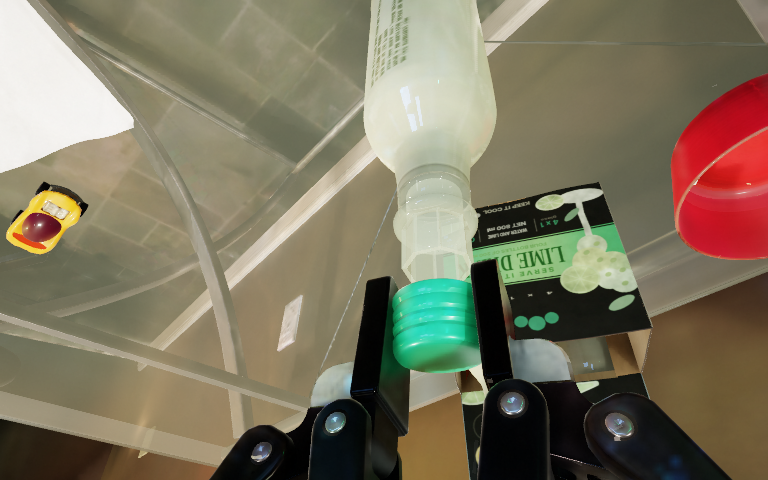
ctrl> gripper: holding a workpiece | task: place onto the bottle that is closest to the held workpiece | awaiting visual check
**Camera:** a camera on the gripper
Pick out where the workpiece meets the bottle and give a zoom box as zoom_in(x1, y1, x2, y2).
zoom_in(360, 200, 570, 410)
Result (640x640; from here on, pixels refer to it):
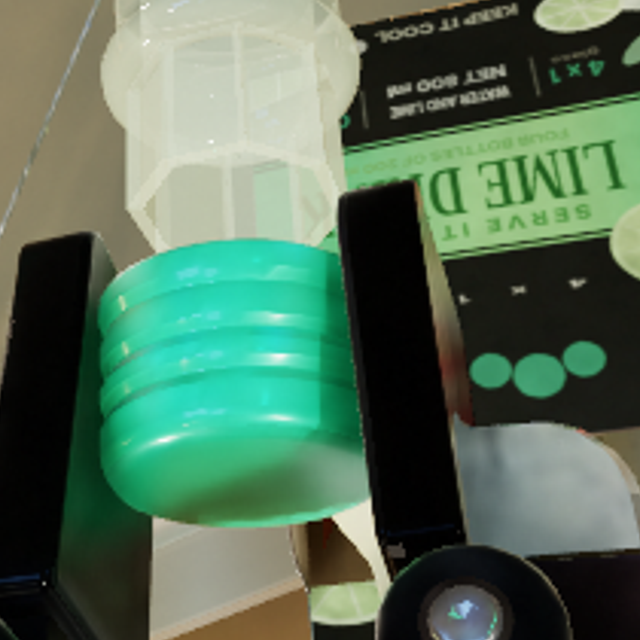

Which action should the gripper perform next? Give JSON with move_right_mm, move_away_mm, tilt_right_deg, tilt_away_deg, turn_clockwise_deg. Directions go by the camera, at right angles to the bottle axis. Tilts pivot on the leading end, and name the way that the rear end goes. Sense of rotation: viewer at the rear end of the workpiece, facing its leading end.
{"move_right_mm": 0.4, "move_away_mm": -4.4, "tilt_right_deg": 0, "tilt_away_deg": -7, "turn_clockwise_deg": 0}
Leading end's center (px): (237, 300)
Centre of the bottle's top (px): (237, 209)
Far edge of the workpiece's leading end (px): (240, 358)
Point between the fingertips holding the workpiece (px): (241, 279)
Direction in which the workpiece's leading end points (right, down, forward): [0.00, -0.84, 0.54]
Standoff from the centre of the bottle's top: 7.0 mm
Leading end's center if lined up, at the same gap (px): (240, 273)
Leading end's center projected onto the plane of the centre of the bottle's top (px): (234, 237)
